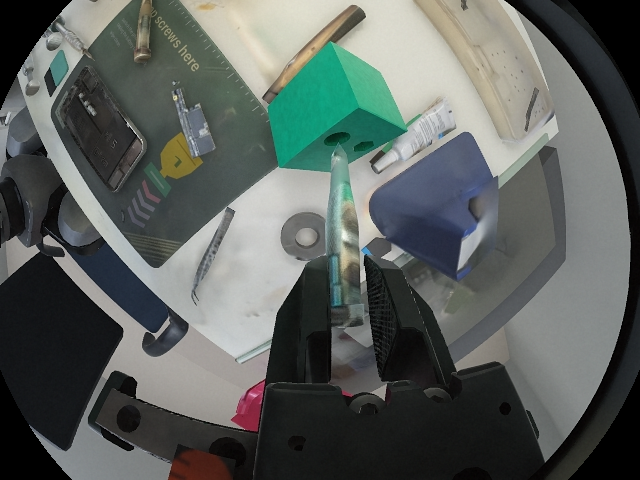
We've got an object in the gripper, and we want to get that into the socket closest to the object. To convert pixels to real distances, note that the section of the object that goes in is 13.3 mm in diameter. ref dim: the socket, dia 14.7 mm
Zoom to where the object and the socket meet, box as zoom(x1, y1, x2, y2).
zoom(260, 110, 410, 260)
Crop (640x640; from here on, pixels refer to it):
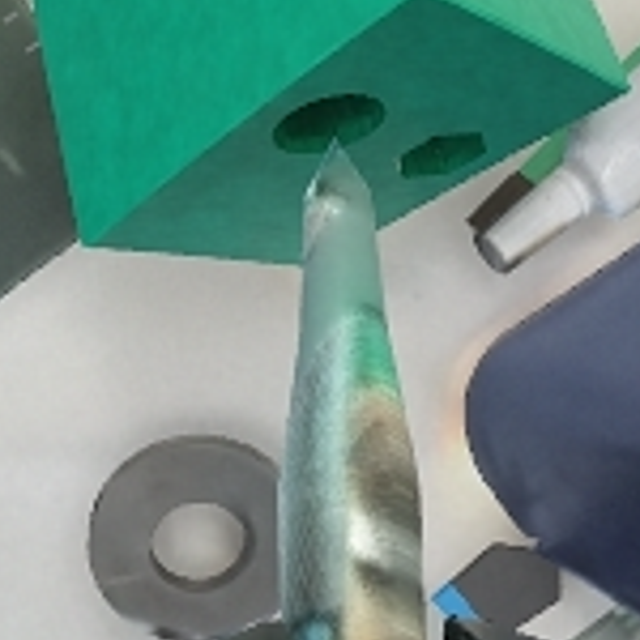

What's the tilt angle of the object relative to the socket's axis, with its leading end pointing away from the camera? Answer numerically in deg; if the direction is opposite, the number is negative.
10.3

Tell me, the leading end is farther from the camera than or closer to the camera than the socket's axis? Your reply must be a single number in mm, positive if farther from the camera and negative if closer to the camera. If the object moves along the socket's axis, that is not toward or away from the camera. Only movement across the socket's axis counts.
-1.9

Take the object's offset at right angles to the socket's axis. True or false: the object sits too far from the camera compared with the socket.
False

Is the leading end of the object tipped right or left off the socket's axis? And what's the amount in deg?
11.2° right

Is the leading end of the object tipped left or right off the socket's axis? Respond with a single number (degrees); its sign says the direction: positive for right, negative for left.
11.2
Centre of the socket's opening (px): (329, 125)
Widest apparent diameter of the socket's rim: 117 px
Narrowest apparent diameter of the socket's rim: 52 px
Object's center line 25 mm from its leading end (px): (343, 317)
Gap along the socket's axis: 2.9 mm
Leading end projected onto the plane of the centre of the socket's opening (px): (328, 118)
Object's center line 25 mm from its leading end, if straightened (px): (390, 323)
